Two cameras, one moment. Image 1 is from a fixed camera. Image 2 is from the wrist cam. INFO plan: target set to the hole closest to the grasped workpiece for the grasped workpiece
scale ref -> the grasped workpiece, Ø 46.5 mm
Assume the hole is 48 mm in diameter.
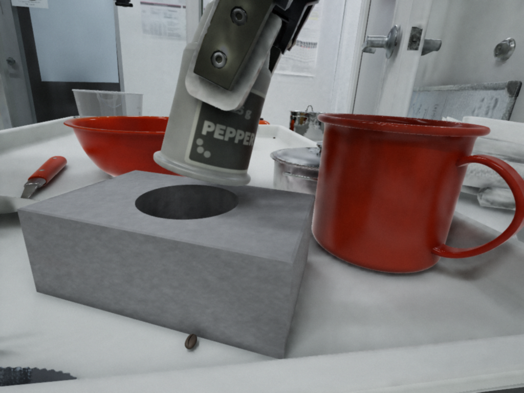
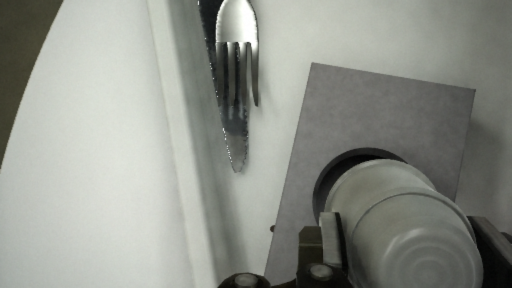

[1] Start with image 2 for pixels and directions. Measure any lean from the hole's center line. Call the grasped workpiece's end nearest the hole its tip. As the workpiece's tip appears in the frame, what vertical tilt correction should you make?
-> Tip tilted down
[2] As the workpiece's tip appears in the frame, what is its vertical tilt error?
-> Tip tilted up
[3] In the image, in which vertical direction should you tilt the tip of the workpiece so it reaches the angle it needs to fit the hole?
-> Down
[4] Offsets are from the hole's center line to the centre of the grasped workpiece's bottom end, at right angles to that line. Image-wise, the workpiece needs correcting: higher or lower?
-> Higher
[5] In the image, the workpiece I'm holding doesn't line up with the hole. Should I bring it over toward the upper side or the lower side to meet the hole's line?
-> upper
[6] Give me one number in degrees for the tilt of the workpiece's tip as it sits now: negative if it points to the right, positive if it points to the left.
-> +5°
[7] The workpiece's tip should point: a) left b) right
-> b
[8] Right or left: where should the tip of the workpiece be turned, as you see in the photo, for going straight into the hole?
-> right
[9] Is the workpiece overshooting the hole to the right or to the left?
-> right
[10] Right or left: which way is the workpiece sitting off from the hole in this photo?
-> right
